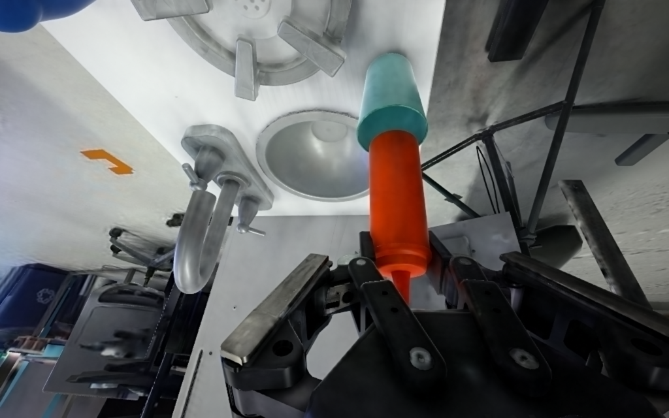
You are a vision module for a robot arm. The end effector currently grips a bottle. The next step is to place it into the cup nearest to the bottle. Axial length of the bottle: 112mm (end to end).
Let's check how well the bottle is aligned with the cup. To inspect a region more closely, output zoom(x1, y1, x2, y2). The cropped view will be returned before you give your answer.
zoom(230, 0, 510, 280)
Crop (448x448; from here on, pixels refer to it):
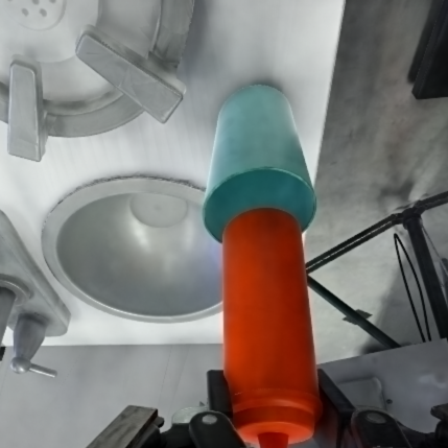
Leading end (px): (260,234)
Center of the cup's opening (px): (258,214)
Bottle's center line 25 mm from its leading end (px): (263,278)
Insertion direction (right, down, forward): [0.08, -0.86, 0.50]
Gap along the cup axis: 1.4 mm
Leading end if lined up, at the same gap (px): (258,216)
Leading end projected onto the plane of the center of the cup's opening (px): (260,232)
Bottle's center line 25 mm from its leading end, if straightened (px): (262,278)
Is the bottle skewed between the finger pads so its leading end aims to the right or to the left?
Right
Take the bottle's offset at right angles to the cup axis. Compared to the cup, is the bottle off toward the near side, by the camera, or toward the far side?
Toward the far side, 11.4 mm.
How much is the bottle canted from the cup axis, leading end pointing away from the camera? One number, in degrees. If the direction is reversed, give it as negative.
0
